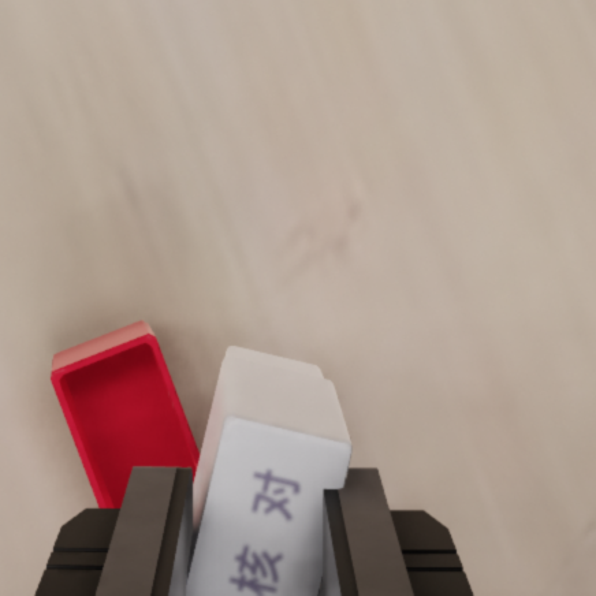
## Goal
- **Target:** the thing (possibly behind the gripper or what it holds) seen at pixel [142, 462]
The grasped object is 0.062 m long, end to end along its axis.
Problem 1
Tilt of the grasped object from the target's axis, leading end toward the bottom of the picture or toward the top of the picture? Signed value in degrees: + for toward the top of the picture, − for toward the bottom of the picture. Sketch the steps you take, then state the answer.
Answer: Leading end at (249, 463)
50 mm back along its center line: (252, 550)
If it were straight, that would be at (305, 551)
The difference has a component of 2.4 px toward the top of the picture
At about 8.52 px/mm, that's 2.4 / 8.52 = 0.3 mm
Its rear end leans asin(0.3 / 50) = 0° that way
So: 0
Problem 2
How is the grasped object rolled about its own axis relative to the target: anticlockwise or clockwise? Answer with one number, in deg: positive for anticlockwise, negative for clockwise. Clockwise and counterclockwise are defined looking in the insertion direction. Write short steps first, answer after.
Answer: Across its leading end, its midline runs from (202, 452) to (295, 474)
Matched to the target, that would run from (203, 480) to (294, 446)
So it's rolled about 34° clockwise
So: -34
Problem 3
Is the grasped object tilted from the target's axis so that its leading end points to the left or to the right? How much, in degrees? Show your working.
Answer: Leading end at (249, 463)
50 mm back along its center line: (252, 550)
If it were straight, that would be at (305, 551)
The difference has a component of 52.6 px to the left
At about 8.37 px/mm, that's 52.6 / 8.37 = 6.3 mm
Its rear end leans asin(6.3 / 50) = 7° that way, so its leading end points to the right
So: Right, 7 deg
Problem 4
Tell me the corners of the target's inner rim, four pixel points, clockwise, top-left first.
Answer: (55, 376), (150, 339), (228, 546), (135, 586)
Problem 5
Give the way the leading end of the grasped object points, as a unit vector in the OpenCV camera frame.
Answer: [-0.01, 0.03, 1.00]
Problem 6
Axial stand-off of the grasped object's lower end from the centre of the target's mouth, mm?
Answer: Hard to tell from nearly end-on: roughly 0 to 17 mm. A side view would settle it.
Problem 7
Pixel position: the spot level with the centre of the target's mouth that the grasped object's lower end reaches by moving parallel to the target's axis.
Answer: (245, 458)
